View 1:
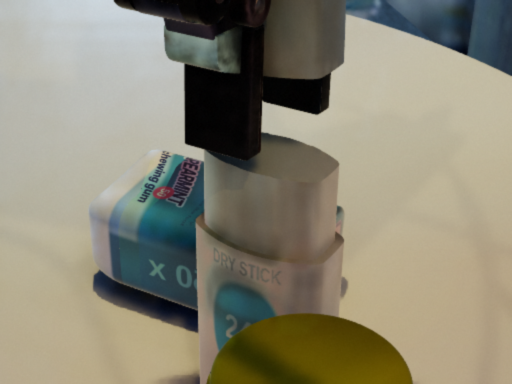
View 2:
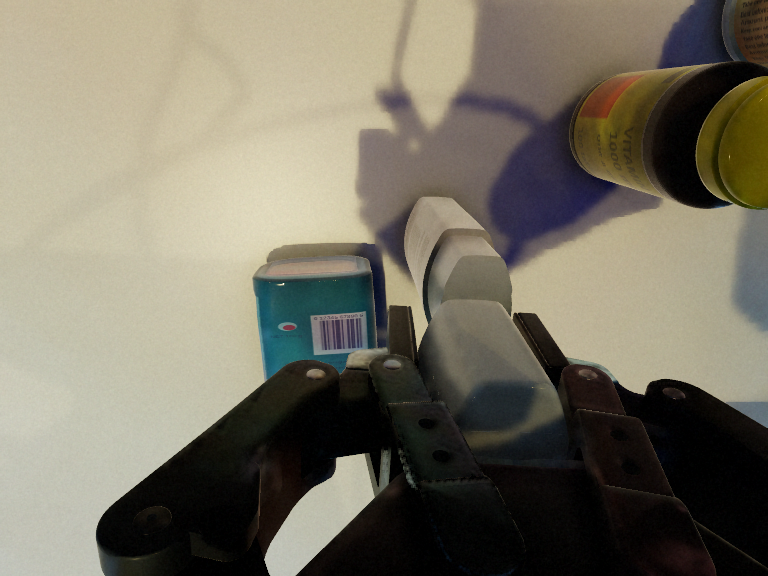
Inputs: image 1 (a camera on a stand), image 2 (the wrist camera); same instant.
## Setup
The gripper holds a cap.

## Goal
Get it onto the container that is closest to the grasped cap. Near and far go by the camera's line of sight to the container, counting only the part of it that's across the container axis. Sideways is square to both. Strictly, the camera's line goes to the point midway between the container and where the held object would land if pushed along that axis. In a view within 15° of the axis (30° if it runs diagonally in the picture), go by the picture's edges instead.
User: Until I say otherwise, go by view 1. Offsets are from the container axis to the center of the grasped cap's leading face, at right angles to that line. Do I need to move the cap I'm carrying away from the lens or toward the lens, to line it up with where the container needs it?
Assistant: I need to move it toward the lens.
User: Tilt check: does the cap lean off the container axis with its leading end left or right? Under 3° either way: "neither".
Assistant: neither
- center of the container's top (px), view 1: (270, 154)
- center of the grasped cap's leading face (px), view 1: (263, 56)
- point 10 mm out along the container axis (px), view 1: (271, 123)
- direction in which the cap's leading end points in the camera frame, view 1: [0.00, 0.87, 0.49]
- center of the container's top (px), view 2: (475, 312)
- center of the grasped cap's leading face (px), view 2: (463, 370)
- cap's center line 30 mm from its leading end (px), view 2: (487, 436)
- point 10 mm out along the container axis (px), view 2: (482, 324)
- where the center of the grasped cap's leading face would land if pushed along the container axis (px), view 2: (448, 333)
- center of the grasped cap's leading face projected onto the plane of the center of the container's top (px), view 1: (262, 136)
